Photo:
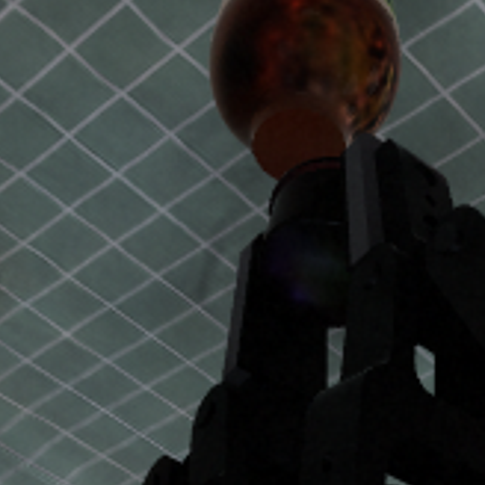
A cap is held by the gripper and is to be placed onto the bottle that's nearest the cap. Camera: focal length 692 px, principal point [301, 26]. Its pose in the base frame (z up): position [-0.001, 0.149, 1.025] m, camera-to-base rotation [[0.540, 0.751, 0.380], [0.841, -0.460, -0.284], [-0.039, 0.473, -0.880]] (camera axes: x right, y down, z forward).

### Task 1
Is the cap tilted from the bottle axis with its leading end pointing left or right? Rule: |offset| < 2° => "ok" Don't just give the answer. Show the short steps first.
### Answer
Leading end at [338, 215]
20 mm back along its center line: [325, 274]
If it were straight, that would be at [339, 281]
The difference has a component of 13.4 px left
At about 4.67 px/mm, that's 13.4 / 4.67 = 2.9 mm
Its tail end leans asin(2.9 / 20) = 8° that way, so its leading end points right
Answer: right
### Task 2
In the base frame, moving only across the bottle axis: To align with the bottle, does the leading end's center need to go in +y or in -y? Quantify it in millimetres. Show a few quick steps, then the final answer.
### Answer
Move right ≈ -10.6 mm, along [0.55, 0.84, 0.00]
Move away from the camera ≈ 2.7 mm, along [0.84, -0.55, 0.00]
y: -10.6 × 0.84 + 2.7 × -0.55 = -10.4 mm
Answer: -y, 10.4 mm
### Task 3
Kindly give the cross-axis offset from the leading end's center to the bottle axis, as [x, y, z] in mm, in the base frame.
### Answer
[-3.6, -10.3, 0.0]
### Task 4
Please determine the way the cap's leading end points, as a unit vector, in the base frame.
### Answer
[0.16, 0.07, -0.99]
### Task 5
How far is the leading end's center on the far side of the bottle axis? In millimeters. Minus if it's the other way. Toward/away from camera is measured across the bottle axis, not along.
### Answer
-2.7
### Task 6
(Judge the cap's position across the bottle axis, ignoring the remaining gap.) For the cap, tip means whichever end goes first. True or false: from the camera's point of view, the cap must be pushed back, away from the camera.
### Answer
True
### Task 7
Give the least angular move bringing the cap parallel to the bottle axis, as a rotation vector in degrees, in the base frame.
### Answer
[-4, 9, 0]
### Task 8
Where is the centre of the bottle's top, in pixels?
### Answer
[299, 148]
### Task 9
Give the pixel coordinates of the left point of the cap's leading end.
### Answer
[270, 206]
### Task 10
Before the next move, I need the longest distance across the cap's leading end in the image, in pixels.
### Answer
140 px
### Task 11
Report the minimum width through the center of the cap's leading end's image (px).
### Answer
112 px
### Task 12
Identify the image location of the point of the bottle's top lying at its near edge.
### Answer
[299, 108]
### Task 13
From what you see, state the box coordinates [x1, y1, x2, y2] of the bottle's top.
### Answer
[252, 109, 346, 184]
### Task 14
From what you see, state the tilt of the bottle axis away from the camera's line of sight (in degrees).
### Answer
38°
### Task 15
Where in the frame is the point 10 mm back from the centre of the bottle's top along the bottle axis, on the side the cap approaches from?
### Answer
[297, 171]
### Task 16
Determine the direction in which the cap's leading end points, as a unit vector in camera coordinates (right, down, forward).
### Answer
[0.18, -0.38, 0.91]
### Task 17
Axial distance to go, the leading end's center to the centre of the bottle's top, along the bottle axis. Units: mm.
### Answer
28.7 mm
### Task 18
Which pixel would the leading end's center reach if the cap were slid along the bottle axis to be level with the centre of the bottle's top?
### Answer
[337, 141]
